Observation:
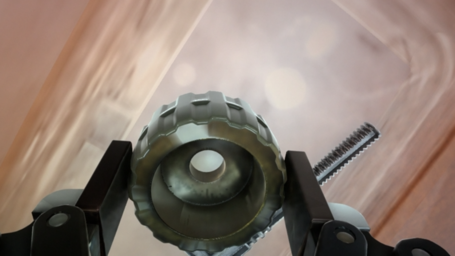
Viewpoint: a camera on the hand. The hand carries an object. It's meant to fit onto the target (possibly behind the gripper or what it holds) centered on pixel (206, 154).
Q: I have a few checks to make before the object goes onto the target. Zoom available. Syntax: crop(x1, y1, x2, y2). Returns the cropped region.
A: crop(110, 30, 320, 240)
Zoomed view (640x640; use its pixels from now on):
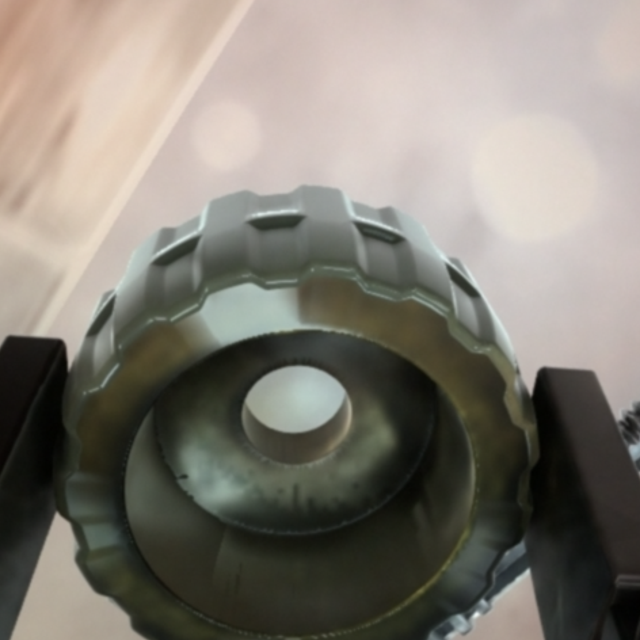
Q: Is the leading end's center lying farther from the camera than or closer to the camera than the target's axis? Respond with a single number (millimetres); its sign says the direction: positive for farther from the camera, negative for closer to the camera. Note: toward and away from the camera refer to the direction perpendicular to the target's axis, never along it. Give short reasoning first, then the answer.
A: Leading end at (294, 384), target at (295, 380)
Gap along the axis ≈ 3.0 mm
Pushed straight on, it lands at (294, 377)
Its miss has a component of 3.2 px closer to the camera
Scale that way ≈ 6.22 px/mm
Offset = 3.2 / 6.22 = 0.5 mm
So: -0.5
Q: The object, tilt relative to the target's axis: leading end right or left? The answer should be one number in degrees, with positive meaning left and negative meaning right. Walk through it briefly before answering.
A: Leading end at (294, 384)
20 mm back along its center line: (300, 453)
If it were straight, that would be at (295, 442)
The difference has a component of 4.4 px right
At about 7.89 px/mm, that's 4.4 / 7.89 = 0.6 mm
Its tail end leans asin(0.6 / 20) = 2° that way, so its leading end points left
So: 2
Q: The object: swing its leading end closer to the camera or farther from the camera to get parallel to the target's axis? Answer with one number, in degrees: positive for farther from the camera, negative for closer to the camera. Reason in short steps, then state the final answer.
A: If it were straight, the object would be seen about 22° from end-on
It's seen about 26° from end-on
Its tail end leans 26 - 22 = 4° farther from the camera, so its leading end points closer to the camera
So: 4
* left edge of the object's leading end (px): (83, 392)
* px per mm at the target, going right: 6.7
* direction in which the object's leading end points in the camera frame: [-0.10, -0.35, 0.93]
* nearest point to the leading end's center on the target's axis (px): (295, 387)
